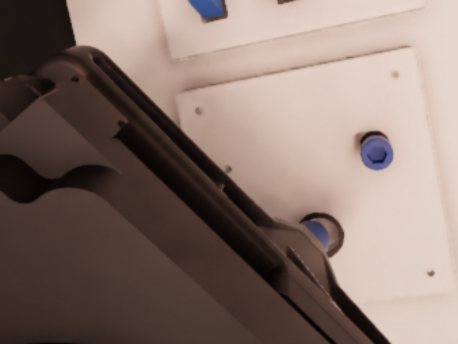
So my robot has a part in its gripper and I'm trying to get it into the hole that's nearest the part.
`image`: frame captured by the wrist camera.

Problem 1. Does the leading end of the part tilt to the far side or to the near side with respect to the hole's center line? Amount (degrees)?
6° to the far side
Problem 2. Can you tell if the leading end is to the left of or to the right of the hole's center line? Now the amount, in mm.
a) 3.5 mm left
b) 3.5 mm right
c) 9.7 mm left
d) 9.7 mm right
a
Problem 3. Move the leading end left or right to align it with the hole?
right
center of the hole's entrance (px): (320, 235)
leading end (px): (311, 238)
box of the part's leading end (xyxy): [293, 220, 329, 257]
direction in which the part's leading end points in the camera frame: [0.23, 0.04, 0.97]
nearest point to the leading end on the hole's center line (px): (318, 242)
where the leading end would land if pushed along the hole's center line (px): (313, 232)
